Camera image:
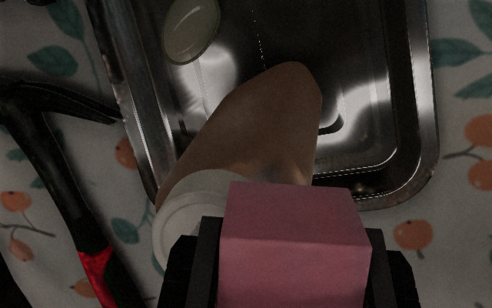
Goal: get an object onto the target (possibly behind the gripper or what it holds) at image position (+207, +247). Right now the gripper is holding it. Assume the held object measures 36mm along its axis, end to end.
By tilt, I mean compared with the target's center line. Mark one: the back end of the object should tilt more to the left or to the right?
left
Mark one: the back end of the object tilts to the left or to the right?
right
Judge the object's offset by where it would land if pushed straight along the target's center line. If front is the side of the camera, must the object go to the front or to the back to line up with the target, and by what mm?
To the back, 18 mm.
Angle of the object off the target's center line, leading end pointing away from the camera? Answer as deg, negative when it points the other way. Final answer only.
6
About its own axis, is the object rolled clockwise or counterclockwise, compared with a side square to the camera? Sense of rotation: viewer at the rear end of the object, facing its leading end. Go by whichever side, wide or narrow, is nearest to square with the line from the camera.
Clockwise
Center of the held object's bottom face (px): (285, 233)
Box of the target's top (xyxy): [149, 193, 268, 297]
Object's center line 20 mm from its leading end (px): (288, 268)
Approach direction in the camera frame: [0.17, -0.38, 0.91]
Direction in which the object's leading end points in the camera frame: [0.04, -0.32, 0.95]
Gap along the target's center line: 7 mm
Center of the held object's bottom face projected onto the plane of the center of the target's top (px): (287, 222)
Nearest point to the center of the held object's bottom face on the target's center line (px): (203, 258)
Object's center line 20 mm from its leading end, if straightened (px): (278, 272)
